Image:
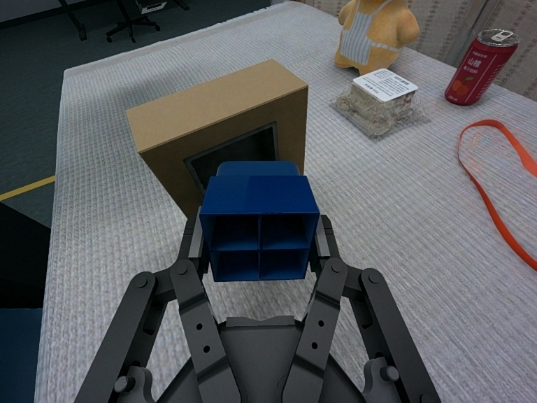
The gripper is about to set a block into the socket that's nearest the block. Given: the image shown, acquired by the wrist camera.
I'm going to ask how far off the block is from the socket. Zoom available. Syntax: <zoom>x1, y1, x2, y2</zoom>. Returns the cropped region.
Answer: <zoom>160, 60, 360, 260</zoom>
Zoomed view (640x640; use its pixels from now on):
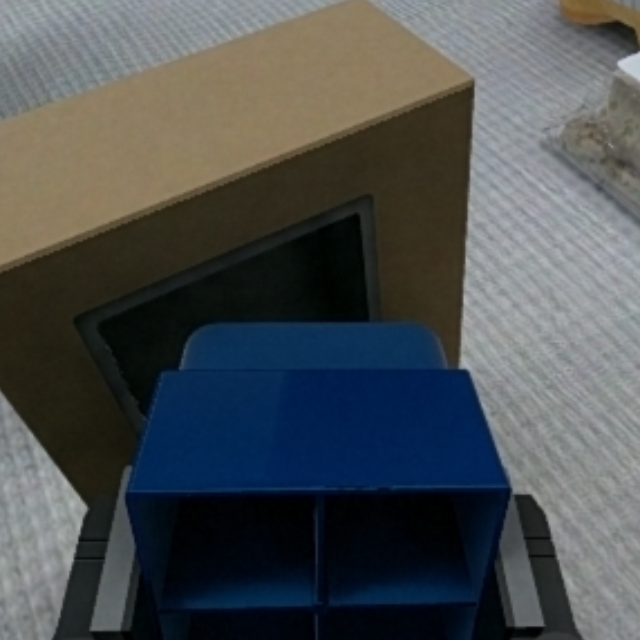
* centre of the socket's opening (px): (260, 363)
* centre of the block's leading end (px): (314, 427)
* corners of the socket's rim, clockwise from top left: (94, 323), (359, 210), (375, 391), (179, 486)
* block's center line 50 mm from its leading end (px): (317, 579)
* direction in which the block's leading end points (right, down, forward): [-0.05, -0.63, 0.78]
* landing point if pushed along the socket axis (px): (282, 379)
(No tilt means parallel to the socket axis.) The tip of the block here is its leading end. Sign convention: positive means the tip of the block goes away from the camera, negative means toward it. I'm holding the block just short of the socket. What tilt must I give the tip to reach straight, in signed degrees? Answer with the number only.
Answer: -21.9
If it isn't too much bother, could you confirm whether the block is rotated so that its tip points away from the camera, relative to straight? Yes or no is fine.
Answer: Yes
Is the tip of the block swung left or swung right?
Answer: It's swung right.
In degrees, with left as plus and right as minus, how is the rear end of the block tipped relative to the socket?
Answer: +19.1°
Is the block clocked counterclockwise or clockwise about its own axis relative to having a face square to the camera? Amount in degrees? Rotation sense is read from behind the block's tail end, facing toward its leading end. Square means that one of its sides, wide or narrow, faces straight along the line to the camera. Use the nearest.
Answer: clockwise, 0.9 deg
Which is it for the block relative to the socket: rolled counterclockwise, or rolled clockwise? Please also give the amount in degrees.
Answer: clockwise, 11.1 deg
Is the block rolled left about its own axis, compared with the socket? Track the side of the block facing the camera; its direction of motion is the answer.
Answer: no
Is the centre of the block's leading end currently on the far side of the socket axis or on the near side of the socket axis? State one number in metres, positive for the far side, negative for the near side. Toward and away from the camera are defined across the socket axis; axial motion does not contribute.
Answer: 0.0099
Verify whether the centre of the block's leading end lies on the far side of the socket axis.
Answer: yes
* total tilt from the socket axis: 28.8 deg
